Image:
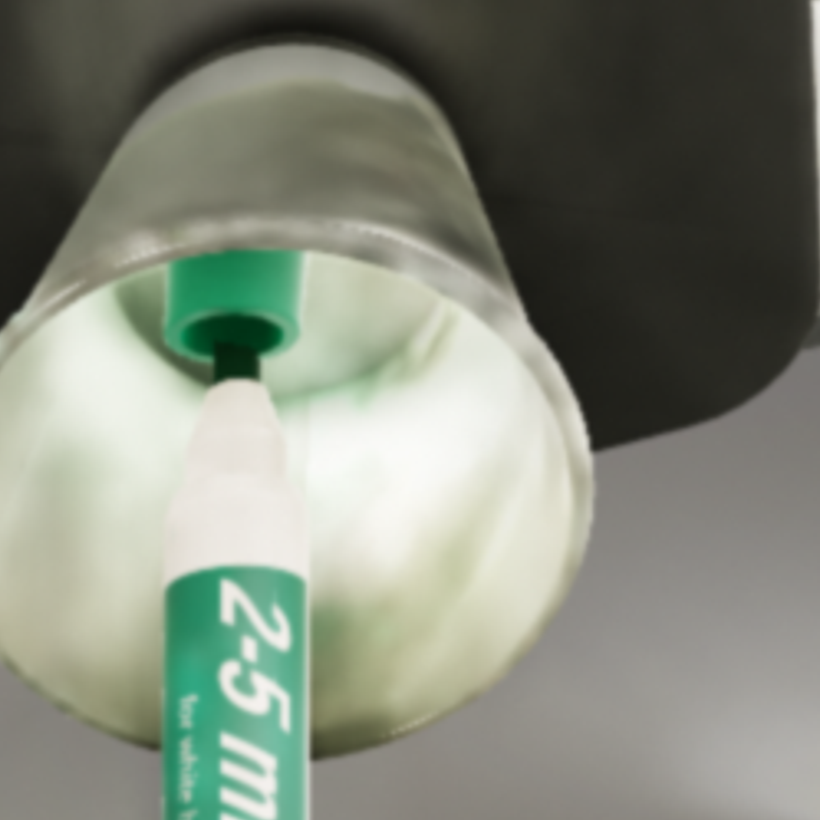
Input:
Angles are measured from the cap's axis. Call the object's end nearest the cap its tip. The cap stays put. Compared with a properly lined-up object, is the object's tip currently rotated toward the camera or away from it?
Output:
The tip is rotated 6.2° away from the camera.

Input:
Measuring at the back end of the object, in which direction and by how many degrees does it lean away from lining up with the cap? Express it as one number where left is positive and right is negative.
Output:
-2.3°

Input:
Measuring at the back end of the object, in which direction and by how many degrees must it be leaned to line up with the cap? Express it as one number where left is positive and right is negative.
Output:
+2.3°

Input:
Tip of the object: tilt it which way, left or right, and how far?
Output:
2.3° to the right

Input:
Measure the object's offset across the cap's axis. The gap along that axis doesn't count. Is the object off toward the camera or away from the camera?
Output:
toward the camera

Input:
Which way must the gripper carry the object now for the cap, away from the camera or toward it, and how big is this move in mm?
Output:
Away from the camera, 2.0 mm.

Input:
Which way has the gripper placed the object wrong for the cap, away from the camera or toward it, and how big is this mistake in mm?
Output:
Toward the camera, 2.0 mm.
